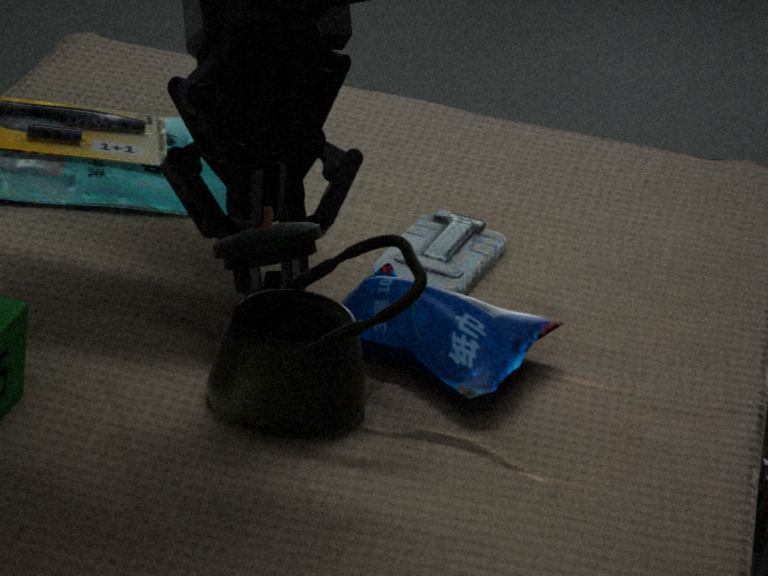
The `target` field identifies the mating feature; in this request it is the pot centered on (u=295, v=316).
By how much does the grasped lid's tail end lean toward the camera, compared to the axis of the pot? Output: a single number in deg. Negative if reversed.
-20
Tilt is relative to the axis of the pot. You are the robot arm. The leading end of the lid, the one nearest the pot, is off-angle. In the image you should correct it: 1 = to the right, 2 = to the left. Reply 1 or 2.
2
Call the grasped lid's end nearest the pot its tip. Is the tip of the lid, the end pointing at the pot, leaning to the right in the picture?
Yes
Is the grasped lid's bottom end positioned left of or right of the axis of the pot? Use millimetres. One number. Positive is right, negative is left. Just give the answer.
-19
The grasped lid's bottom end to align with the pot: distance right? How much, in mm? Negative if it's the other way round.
19
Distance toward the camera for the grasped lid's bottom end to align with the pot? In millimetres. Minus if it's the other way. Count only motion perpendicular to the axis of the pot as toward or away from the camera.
-15
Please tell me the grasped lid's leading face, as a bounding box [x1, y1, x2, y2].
[224, 249, 317, 270]
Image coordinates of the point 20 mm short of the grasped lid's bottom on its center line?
(264, 227)
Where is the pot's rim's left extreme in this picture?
(238, 309)
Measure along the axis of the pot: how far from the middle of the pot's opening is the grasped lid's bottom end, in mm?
43 mm
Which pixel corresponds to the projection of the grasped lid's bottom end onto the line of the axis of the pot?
(302, 252)
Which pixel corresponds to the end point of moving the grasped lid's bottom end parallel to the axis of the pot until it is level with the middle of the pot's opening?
(263, 323)
